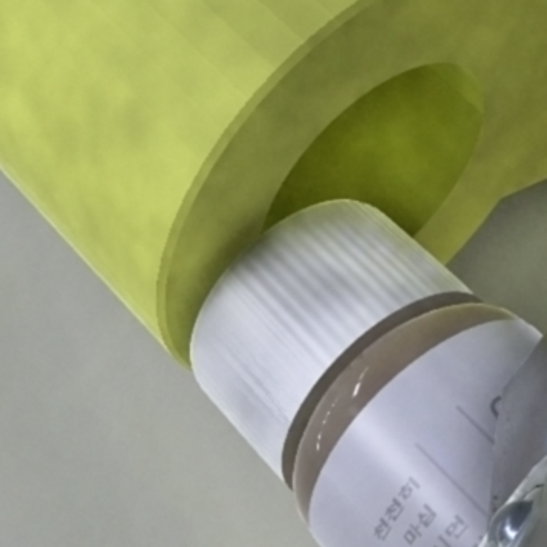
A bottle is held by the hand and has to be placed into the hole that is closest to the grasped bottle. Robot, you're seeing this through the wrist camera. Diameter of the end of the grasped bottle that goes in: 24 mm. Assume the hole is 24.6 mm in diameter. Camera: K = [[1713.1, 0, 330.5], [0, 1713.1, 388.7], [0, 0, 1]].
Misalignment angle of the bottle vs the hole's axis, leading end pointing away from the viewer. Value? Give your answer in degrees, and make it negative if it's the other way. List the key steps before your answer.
Leading end at [288, 297]
20 mm back along its center line: [443, 452]
If it were straight, that would be at [448, 458]
The difference has a component of 6.9 px toward the viewer
At about 4.4 px/mm, that's 6.9 / 4.4 = 1.6 mm
Its back end leans asin(1.6 / 20) = 5° that way, so its leading end points away from the viewer
Final answer: +5
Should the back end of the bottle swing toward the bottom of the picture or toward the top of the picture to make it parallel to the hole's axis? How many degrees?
0°
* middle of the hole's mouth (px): [374, 185]
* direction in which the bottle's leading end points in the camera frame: [-0.61, -0.63, 0.48]
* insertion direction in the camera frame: [-0.63, -0.66, 0.41]
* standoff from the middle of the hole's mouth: 1.7 mm
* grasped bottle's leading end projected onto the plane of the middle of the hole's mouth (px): [276, 284]
